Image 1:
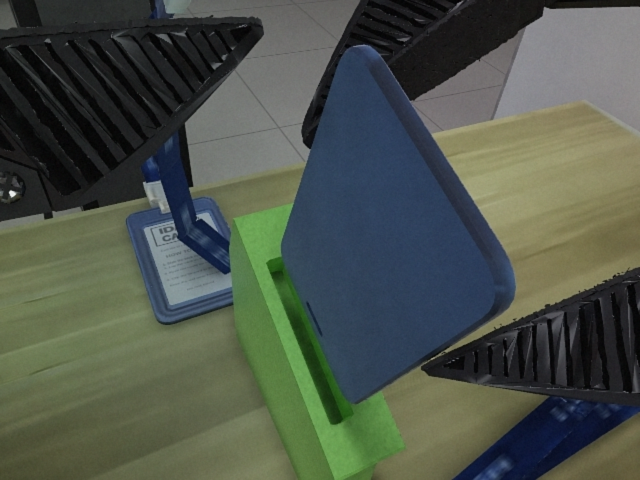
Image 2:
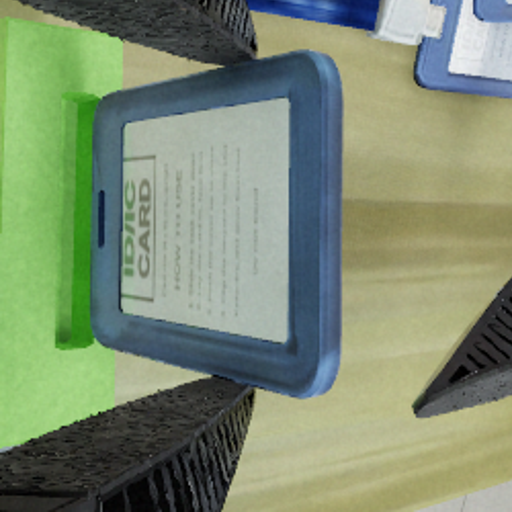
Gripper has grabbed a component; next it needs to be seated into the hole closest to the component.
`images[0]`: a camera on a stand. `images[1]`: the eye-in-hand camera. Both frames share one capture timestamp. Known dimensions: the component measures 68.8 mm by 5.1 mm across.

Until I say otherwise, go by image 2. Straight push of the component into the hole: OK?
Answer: Yes. It's lined up and straight, so guide it straight in.
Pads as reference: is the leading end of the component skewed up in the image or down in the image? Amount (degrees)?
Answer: 0°
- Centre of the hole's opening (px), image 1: (307, 334)
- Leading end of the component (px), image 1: (315, 323)
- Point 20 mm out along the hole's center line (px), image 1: (317, 320)
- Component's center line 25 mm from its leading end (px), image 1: (330, 300)
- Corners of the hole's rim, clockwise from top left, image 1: (265, 261), (287, 254), (355, 416), (331, 426)
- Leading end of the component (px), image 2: (99, 219)
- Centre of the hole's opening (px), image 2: (77, 219)
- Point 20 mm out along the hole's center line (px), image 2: (107, 218)
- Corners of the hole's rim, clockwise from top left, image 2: (62, 90), (100, 94), (93, 347), (54, 351)
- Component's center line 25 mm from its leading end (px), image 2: (138, 219)
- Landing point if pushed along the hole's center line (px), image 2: (77, 220)
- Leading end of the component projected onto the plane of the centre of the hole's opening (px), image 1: (308, 334)
